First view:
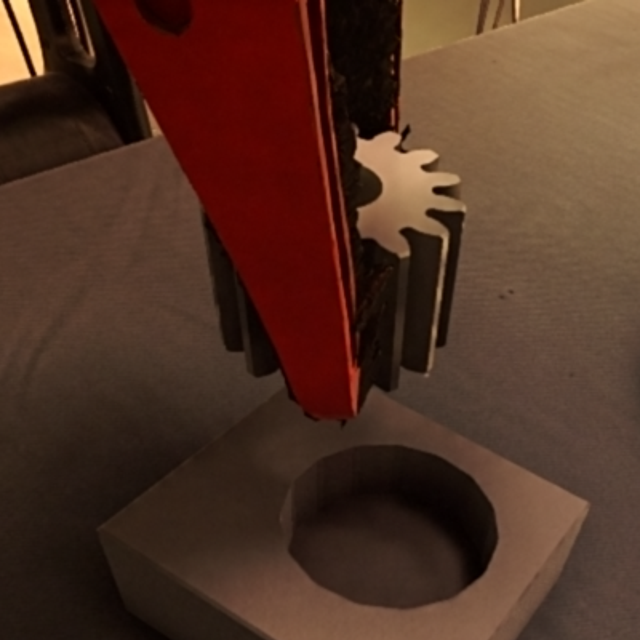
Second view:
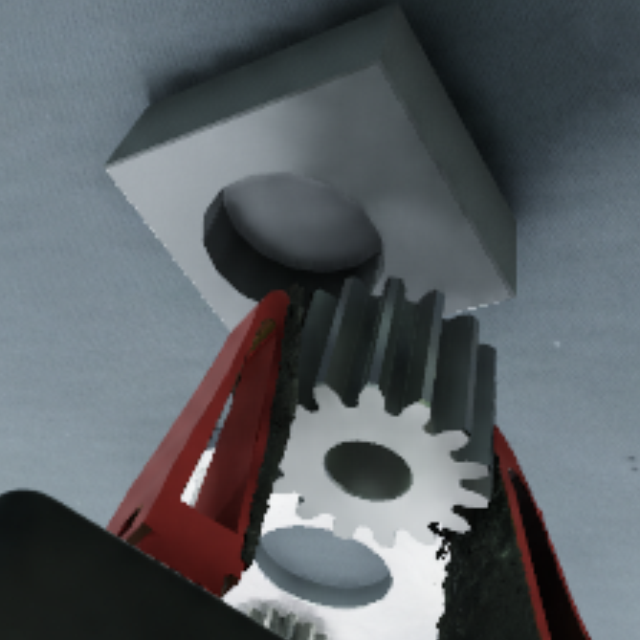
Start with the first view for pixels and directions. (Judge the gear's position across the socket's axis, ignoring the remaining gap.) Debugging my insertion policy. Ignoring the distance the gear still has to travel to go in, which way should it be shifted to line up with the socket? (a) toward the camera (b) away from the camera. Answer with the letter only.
a

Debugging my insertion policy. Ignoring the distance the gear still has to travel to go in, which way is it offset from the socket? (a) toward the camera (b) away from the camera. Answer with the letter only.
b

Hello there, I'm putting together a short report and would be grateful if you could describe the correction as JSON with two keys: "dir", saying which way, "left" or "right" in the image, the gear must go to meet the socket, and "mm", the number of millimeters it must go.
{"dir": "right", "mm": 13}

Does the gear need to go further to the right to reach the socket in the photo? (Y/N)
Y

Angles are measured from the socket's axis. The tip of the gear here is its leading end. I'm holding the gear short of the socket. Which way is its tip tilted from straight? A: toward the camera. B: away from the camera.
B

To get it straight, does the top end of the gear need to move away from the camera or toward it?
Away
